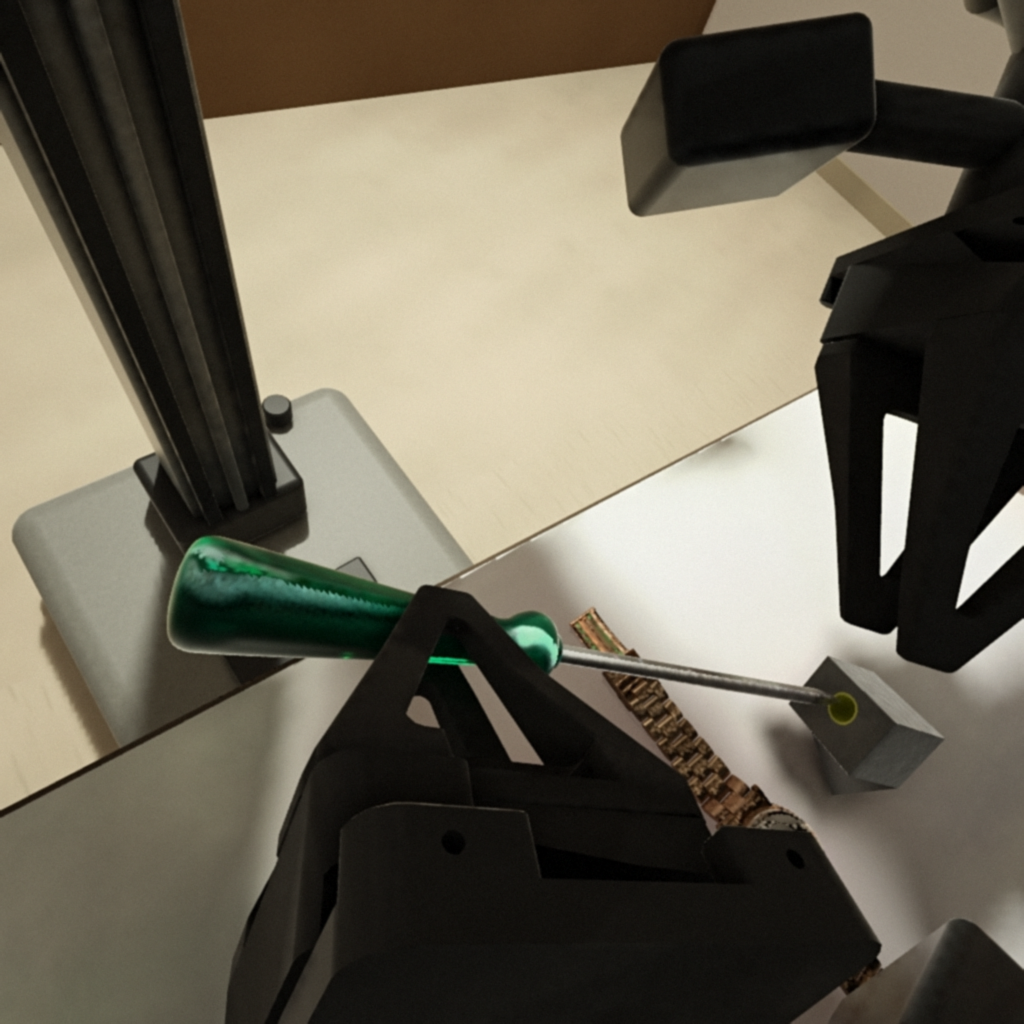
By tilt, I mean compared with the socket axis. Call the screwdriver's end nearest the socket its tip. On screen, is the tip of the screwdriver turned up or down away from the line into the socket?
up
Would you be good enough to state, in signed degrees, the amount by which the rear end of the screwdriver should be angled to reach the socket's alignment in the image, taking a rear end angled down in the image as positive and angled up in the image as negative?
-5.8°
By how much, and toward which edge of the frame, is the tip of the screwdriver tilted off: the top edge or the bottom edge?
5.8° toward the top edge
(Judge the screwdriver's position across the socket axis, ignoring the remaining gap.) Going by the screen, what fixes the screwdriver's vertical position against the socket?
Bring it lower
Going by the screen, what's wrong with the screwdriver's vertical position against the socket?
It's high
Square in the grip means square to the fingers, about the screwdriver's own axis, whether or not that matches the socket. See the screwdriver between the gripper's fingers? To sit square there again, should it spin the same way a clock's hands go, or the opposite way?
It should spin the same way as a clock's hands, by 11.8°.
